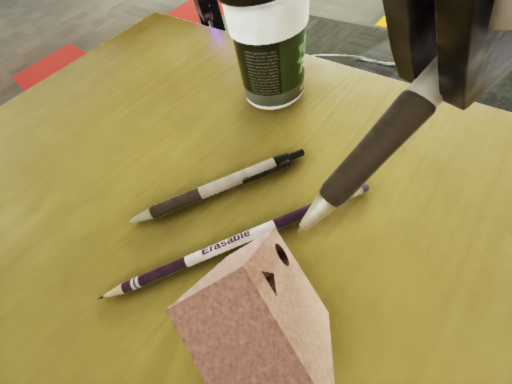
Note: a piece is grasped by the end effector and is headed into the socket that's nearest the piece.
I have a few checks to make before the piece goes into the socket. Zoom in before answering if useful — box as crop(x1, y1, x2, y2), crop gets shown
crop(240, 140, 390, 290)
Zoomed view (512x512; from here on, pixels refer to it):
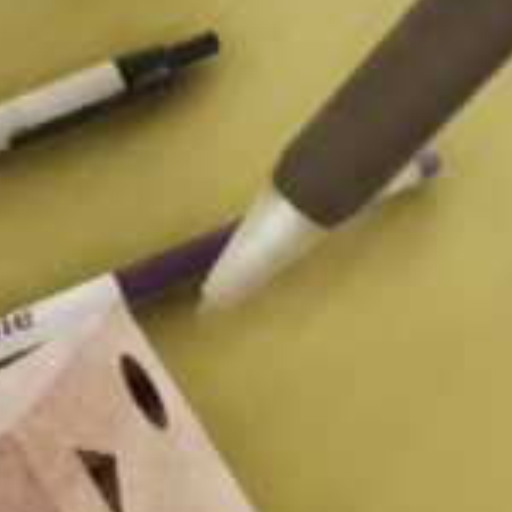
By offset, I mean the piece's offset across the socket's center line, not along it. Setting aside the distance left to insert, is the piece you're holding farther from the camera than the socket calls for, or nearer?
Farther
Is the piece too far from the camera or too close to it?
Too far from the camera, by 4.3 mm.
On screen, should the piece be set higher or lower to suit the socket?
lower
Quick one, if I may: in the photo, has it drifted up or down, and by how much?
Up, 4.2 mm
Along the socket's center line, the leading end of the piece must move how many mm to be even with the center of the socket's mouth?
8.8 mm
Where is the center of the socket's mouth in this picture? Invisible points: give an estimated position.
(144, 391)
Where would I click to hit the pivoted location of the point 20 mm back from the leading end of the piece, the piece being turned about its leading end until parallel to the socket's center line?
(356, 225)
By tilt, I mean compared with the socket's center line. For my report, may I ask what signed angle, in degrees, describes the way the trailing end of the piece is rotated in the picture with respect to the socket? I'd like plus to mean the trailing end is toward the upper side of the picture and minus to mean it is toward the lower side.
+15°
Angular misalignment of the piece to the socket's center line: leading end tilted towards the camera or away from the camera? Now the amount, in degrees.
19° away
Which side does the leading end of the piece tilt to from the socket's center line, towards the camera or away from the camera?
away
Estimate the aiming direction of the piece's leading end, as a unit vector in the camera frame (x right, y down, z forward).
[-0.50, 0.73, 0.46]
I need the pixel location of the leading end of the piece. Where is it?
(198, 315)
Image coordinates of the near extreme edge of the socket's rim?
(133, 398)
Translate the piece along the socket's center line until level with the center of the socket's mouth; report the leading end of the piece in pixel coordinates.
(134, 352)
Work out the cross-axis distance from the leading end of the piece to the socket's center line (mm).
6.0
